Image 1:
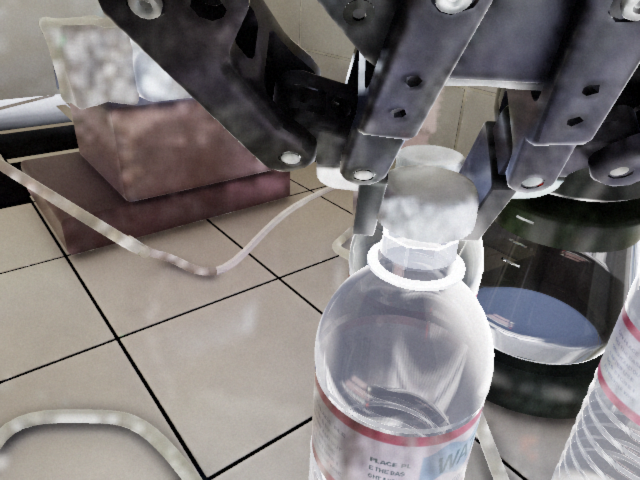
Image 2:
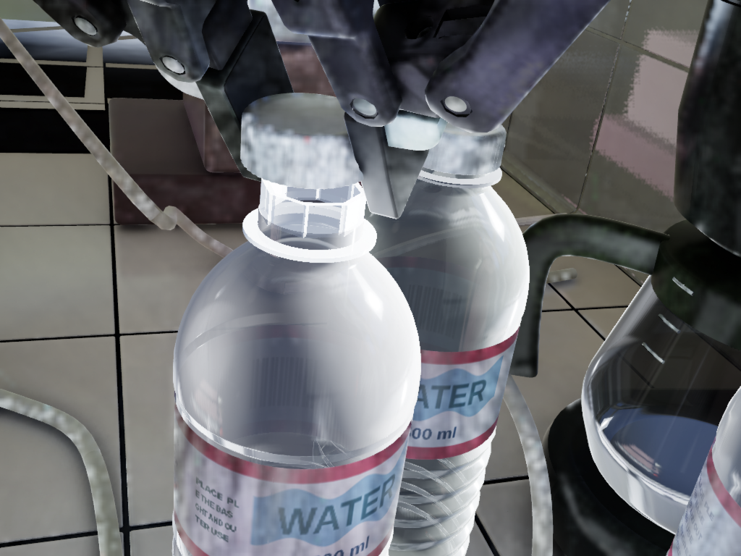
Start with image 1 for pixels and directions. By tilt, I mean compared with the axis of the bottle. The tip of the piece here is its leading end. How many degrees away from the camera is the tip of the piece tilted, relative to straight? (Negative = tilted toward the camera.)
3.3°
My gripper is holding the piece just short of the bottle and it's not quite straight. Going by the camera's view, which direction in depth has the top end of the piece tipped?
Toward the camera
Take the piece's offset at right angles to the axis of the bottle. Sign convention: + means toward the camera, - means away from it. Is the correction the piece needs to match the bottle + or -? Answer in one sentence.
The correction is -.
